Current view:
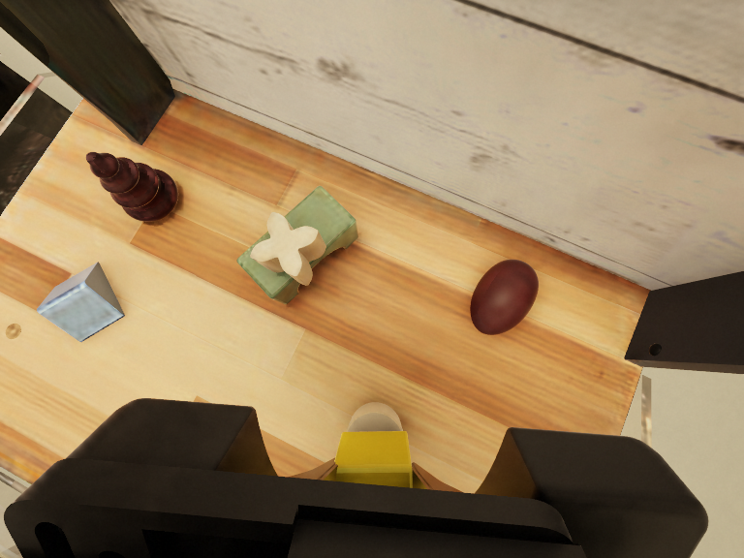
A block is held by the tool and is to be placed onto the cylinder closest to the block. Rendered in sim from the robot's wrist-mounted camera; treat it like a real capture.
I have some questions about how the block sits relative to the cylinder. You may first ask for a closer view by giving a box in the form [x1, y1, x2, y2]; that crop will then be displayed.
[250, 360, 430, 540]
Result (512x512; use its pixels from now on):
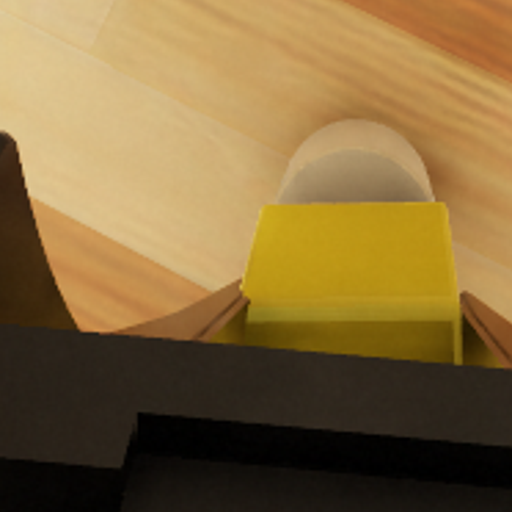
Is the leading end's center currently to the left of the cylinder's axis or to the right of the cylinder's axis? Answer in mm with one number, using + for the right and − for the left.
1
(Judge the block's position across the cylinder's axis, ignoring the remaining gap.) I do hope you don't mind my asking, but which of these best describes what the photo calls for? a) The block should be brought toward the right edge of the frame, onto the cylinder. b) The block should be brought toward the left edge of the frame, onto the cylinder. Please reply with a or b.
b
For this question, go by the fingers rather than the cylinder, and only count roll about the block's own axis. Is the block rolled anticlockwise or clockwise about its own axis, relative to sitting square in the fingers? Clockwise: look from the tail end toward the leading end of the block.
Anticlockwise
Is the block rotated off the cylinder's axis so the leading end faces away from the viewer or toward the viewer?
Toward
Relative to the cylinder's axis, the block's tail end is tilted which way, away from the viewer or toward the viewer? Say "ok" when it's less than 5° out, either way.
Away
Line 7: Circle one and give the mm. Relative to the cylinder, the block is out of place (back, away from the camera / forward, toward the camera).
Back, away from the camera, 6 mm
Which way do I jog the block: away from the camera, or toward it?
toward
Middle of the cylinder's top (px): (353, 239)
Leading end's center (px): (356, 291)
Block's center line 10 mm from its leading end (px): (354, 329)
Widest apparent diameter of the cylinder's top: 189 px
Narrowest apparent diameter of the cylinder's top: 175 px
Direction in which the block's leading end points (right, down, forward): [0.04, -0.02, 1.00]
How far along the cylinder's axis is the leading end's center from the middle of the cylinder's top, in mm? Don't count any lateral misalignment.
Hard to tell from nearly end-on: probably 0 to 8 mm. A look from the side would help.
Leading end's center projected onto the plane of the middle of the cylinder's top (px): (357, 280)
